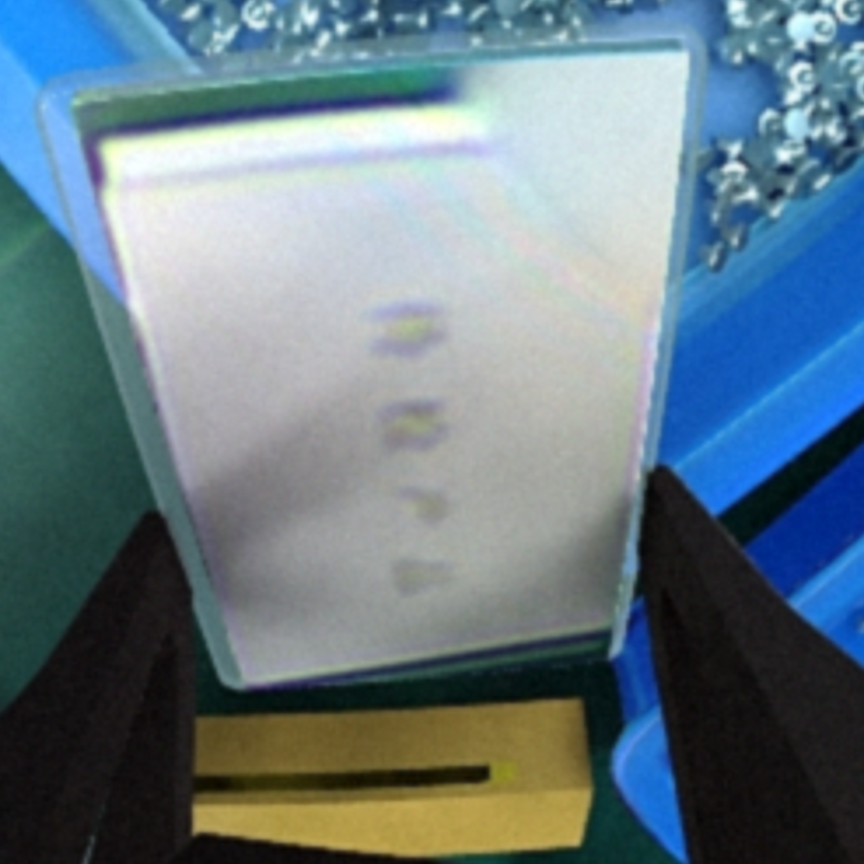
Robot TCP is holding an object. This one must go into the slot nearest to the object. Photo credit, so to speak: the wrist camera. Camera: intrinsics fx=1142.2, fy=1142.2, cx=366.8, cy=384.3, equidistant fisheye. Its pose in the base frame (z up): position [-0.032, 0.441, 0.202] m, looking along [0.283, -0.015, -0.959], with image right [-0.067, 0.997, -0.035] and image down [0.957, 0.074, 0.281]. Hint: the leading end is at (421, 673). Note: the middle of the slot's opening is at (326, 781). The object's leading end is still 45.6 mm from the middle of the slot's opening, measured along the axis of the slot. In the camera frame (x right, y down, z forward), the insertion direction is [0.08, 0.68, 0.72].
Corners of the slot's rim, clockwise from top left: (168, 775), (490, 764), (491, 782), (166, 792)
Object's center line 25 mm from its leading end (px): (413, 577)
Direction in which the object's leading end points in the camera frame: [0.08, 0.70, 0.71]
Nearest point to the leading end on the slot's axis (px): (292, 661)
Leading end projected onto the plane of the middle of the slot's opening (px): (432, 792)
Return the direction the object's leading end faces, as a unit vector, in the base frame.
[0.87, 0.12, -0.48]
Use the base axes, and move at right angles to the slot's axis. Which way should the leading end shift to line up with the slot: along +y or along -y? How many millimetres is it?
19.3 mm -y
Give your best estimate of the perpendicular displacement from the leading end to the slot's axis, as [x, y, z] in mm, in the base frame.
[1.2, -19.3, -2.8]
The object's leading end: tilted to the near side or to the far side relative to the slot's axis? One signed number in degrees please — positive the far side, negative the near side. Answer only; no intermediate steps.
-1
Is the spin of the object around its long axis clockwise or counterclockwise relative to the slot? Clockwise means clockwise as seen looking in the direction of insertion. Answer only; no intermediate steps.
Counterclockwise
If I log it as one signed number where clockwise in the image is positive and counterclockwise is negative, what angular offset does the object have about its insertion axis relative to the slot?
-2°
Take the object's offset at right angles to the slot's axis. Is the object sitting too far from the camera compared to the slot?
No
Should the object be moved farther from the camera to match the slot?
Yes
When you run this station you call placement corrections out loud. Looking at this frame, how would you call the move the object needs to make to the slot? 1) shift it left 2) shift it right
1
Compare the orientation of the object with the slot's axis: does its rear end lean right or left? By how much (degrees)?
0 deg
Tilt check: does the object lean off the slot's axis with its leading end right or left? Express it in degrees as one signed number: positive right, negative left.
0
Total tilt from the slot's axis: 2 deg
